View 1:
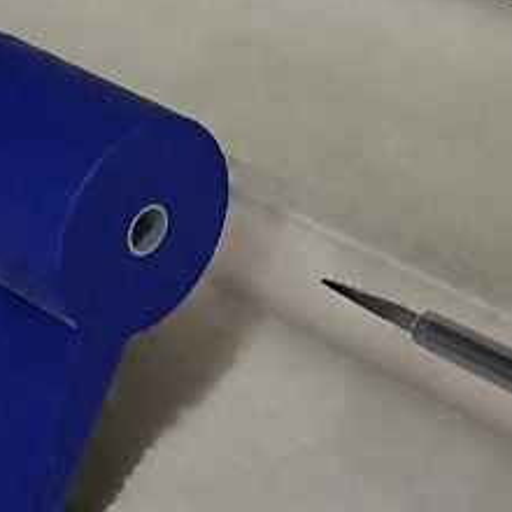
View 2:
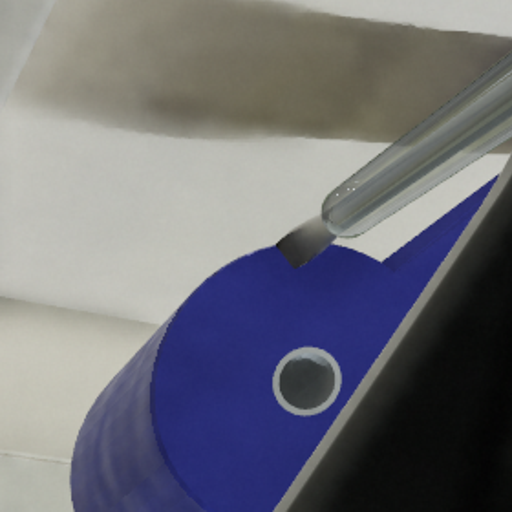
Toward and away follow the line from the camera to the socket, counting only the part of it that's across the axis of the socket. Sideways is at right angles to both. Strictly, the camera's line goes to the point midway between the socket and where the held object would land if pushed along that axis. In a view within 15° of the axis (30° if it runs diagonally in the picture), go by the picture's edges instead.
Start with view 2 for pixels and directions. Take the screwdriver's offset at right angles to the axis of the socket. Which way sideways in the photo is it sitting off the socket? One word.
left
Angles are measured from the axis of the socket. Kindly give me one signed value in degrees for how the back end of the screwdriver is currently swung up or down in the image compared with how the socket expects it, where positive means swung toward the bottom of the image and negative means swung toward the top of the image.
+4°
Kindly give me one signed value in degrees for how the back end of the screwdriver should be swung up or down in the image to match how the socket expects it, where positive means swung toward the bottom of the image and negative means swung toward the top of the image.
-4°
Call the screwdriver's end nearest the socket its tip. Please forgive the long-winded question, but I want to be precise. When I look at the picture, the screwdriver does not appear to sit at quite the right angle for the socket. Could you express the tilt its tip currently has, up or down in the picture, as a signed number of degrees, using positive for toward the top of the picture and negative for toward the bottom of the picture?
+4°
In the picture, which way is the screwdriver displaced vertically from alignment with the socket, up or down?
Up
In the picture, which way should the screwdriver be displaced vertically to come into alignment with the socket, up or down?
Down
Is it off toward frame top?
Yes
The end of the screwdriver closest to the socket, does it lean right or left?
It leans left.
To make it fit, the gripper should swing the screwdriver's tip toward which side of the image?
Right
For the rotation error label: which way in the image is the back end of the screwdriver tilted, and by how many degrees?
Right, 2°
